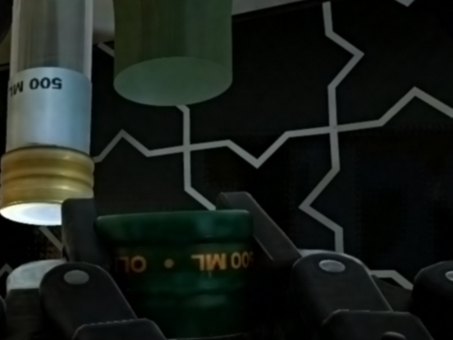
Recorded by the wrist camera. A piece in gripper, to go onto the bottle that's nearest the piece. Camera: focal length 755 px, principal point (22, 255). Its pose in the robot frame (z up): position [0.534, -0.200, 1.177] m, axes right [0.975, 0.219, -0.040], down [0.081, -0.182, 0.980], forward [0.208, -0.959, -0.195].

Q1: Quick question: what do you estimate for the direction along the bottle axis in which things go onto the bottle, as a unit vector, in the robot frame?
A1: [0.00, 0.00, -1.00]
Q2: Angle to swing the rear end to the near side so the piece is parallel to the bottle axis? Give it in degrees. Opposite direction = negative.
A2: 13
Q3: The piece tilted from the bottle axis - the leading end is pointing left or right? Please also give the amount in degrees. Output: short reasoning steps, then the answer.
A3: Leading end at (171, 213)
20 mm back along its center line: (174, 314)
If it were straight, that would be at (171, 313)
The difference has a component of 3.6 px right
At about 5.18 px/mm, that's 3.6 / 5.18 = 0.7 mm
Its rear end leans asin(0.7 / 20) = 2° that way, so its leading end points left
Answer: 2° left
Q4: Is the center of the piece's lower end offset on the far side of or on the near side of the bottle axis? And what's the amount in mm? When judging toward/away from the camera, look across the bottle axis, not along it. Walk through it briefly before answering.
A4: Leading end at (171, 213), bottle at (172, 83)
Gap along the axis ≈ 31.2 mm
Pushed straight on, it lands at (171, 67)
Its miss has a component of 15.6 px to the near side
Scale that way ≈ 2.02 px/mm
Offset = 15.6 / 2.02 = 7.7 mm
Answer: 7.7 mm to the near side
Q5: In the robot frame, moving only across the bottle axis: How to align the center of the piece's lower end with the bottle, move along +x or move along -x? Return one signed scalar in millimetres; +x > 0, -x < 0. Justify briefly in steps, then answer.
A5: Move right ≈ 0.1 mm, along [0.92, 0.40, 0.00]
Move to the far side ≈ 7.7 mm, along [0.40, -0.92, 0.00]
x: 0.1 × 0.92 + 7.7 × 0.4 = 3.2 mm
Answer: 3.2
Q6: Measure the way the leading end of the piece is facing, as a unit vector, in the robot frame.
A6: [-0.12, 0.19, -0.97]
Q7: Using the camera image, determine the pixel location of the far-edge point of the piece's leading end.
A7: (170, 215)
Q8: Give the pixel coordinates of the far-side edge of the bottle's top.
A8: (172, 106)
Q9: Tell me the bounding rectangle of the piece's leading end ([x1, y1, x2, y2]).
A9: [93, 209, 252, 217]
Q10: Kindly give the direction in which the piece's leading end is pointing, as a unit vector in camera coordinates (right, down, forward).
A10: [-0.04, -1.00, -0.02]
